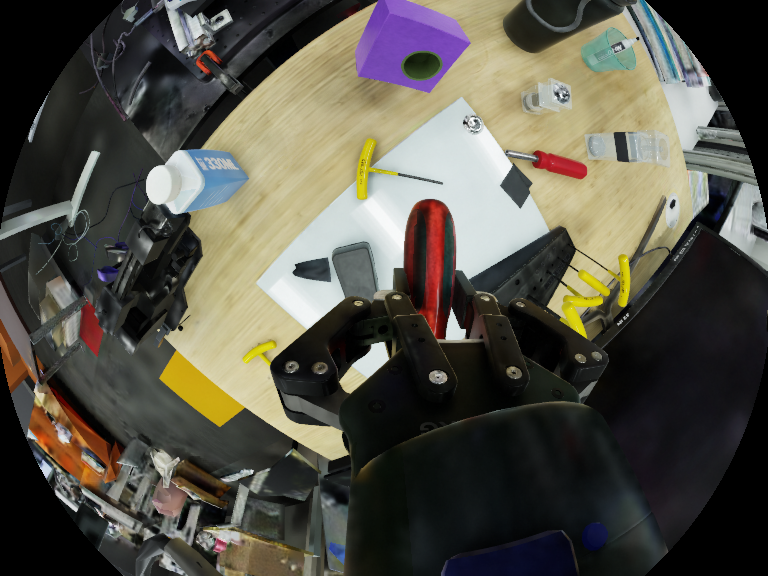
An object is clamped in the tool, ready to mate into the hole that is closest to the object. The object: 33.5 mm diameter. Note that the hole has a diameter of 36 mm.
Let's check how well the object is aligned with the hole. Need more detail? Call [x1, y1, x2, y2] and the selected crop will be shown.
[200, 0, 670, 470]
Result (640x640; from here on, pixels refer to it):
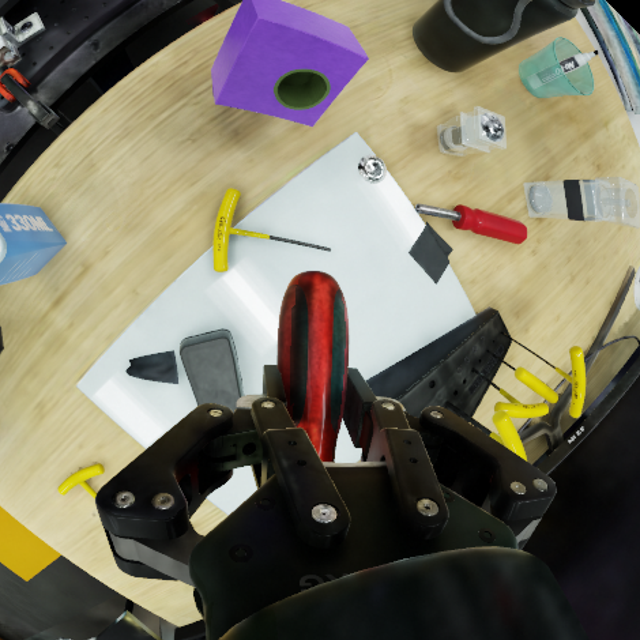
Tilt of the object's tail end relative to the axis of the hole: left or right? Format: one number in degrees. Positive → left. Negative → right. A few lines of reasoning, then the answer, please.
Leading end at (313, 274)
50 mm back along its center line: (312, 375)
If it were straight, that would be at (330, 375)
The difference has a component of 17.8 px left
At about 2.16 px/mm, that's 17.8 / 2.16 = 8.2 mm
Its tail end leans asin(8.2 / 50) = 9° that way, so its leading end points right
Answer: +9
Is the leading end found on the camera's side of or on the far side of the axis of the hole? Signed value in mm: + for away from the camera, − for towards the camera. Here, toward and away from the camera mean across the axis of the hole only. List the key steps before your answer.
Leading end at (313, 274), hole at (302, 89)
Gap along the axis ≈ 158.5 mm
Pushed straight in, it lands at (268, 81)
Its miss has a component of 15.7 px towards the camera
Scale that way ≈ 1.03 px/mm
Offset = 15.7 / 1.03 = 15.2 mm
Answer: -15.2
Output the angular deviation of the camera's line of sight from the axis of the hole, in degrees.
38°
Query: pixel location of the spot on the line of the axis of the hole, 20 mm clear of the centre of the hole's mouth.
(307, 105)
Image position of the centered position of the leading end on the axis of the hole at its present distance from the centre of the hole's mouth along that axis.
(356, 278)
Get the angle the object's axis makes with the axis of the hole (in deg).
10°
